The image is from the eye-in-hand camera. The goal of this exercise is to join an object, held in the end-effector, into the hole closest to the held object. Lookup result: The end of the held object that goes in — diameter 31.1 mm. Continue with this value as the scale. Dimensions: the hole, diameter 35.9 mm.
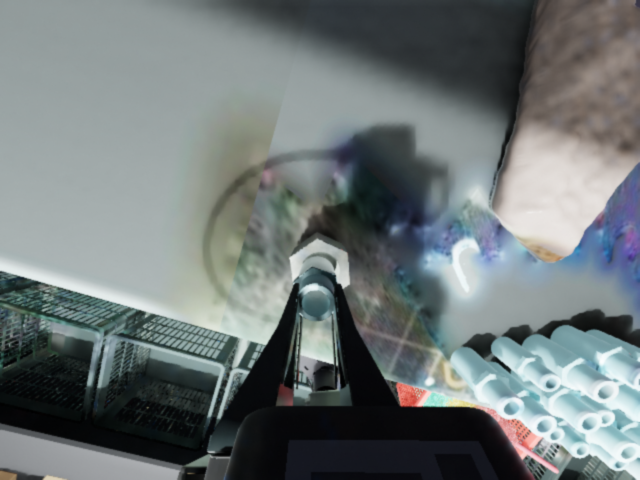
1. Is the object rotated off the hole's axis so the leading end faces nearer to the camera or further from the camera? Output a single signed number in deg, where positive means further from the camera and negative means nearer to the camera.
1
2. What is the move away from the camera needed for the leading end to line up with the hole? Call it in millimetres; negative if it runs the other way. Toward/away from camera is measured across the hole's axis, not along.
-1.3
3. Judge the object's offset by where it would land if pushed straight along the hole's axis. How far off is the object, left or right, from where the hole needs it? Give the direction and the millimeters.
2.8 mm left
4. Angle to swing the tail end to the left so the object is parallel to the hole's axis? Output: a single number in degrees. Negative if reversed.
-1
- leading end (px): [317, 272]
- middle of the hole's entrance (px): [320, 271]
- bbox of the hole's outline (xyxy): [300, 252, 339, 289]
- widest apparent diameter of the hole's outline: 39 px
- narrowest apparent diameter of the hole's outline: 37 px
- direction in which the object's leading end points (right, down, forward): [0.00, -0.15, 0.99]
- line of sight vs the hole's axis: 18°
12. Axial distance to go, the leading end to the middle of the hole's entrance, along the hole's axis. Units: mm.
Unclear at this size: about 0 to 4 mm. A closer look would help.
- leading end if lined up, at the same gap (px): [320, 271]
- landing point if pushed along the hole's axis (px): [317, 272]
